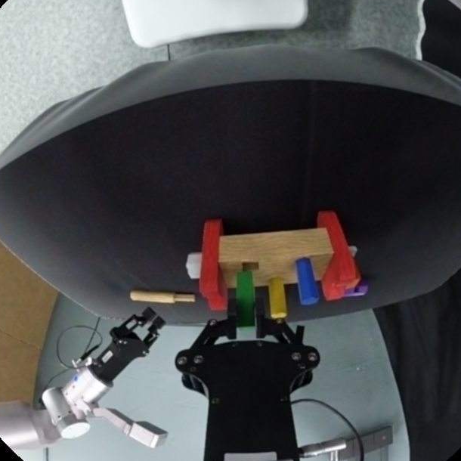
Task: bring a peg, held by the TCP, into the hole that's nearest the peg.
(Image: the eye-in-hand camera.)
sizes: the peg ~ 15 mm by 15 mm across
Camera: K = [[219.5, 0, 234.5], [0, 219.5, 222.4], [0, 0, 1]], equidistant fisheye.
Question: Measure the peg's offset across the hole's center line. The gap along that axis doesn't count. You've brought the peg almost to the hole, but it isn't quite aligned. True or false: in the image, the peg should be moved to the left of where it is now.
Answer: False

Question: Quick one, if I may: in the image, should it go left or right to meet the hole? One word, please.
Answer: right

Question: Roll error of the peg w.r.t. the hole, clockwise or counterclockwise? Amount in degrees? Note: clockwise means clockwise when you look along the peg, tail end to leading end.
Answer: Unclear from this view: probably between 21° clockwise and 10° counterclockwise. A closer look or another angle would help.

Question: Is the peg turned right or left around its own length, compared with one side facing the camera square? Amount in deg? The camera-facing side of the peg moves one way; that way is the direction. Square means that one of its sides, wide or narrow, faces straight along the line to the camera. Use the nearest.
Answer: Can't tell exactly from this view: probably between 14° left and 17° right. I'd look again from closer, or from another side.

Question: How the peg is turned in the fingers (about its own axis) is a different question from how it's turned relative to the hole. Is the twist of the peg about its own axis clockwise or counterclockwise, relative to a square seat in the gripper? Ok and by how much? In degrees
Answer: Hard to tell from this view: somewhere between 4° counterclockwise and 34° counterclockwise. A closer look or another angle would help.

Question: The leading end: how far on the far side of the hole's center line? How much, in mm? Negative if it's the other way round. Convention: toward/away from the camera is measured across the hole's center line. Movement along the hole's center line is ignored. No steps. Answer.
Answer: +6.7

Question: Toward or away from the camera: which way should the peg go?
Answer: Toward the camera

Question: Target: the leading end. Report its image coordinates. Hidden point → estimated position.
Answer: (245, 274)

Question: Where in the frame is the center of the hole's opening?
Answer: (250, 266)

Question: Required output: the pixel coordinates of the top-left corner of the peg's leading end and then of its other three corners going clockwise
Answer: (236, 271), (251, 269), (253, 276), (238, 278)

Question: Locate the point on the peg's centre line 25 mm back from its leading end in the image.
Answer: (246, 298)

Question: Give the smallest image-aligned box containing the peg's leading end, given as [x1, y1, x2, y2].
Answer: [236, 269, 253, 278]

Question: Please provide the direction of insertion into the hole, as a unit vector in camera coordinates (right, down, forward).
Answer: [0.00, -0.75, 0.66]

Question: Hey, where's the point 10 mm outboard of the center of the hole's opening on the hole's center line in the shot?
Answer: (251, 276)

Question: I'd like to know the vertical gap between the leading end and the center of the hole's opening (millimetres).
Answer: 4.3

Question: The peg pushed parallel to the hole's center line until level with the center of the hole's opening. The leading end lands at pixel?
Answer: (245, 270)

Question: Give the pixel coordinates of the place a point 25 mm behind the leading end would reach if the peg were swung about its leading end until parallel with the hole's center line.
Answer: (245, 298)
